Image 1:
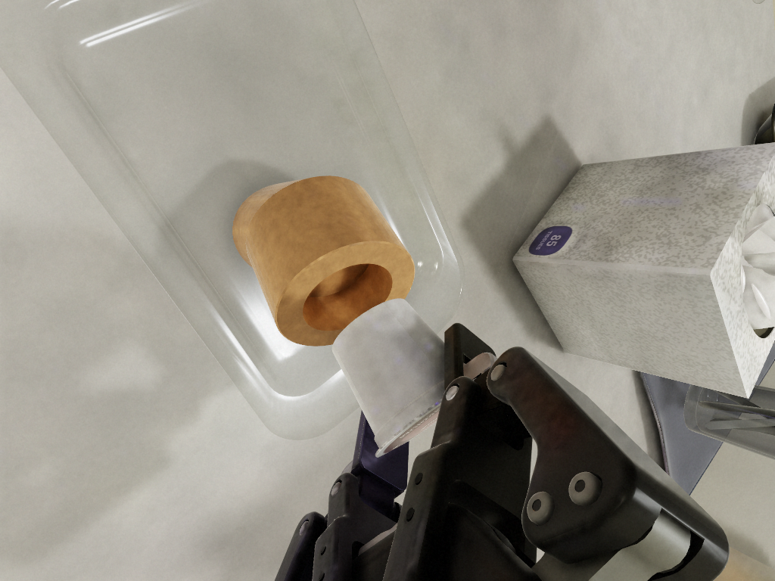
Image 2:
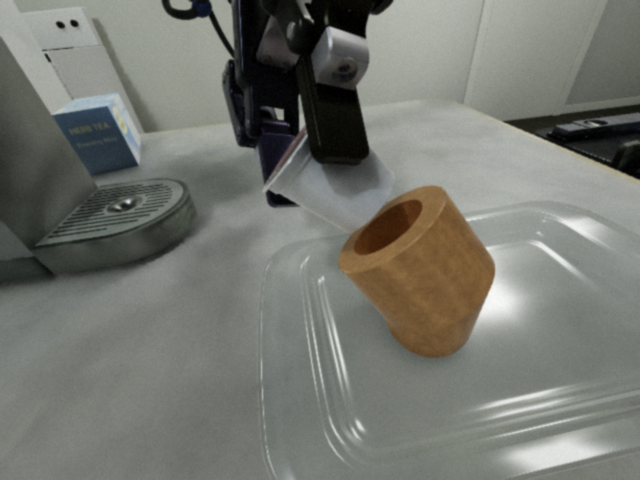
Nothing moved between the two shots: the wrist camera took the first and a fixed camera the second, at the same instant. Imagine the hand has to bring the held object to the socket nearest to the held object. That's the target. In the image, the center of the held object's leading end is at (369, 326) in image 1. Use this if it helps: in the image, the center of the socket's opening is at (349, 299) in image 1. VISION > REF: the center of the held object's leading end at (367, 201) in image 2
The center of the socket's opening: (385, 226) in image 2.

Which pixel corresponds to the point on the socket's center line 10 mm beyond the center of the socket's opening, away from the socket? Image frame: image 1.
(358, 316)
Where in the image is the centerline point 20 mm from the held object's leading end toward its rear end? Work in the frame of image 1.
(397, 366)
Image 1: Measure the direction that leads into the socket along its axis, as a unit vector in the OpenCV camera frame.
[-0.43, -0.71, 0.55]
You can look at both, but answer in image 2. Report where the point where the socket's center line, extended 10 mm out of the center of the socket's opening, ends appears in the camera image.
(374, 212)
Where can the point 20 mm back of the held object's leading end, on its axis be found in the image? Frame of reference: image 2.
(335, 176)
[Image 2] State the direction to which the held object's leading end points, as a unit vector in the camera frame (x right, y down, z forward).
[0.78, 0.53, 0.32]
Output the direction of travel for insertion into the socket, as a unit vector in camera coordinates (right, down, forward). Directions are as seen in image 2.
[0.65, 0.72, 0.25]
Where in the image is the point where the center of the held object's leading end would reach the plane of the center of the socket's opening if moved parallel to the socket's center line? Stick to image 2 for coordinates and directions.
(387, 227)
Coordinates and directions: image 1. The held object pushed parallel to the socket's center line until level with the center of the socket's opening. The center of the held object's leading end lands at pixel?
(353, 296)
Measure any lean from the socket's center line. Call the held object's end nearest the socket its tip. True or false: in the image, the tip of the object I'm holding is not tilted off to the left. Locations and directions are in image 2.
True
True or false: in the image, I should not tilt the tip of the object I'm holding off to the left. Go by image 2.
False
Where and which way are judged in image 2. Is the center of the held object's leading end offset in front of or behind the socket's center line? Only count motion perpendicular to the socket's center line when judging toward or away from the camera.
In front
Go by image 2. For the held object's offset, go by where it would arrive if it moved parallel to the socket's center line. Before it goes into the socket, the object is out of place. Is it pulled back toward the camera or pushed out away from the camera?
Pulled back
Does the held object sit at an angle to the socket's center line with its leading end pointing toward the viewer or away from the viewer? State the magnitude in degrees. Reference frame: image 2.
Away, 8°
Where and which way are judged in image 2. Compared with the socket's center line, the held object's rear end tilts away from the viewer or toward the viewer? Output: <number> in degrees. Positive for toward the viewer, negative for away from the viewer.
8
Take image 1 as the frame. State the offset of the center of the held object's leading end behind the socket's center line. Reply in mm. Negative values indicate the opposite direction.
-0.2
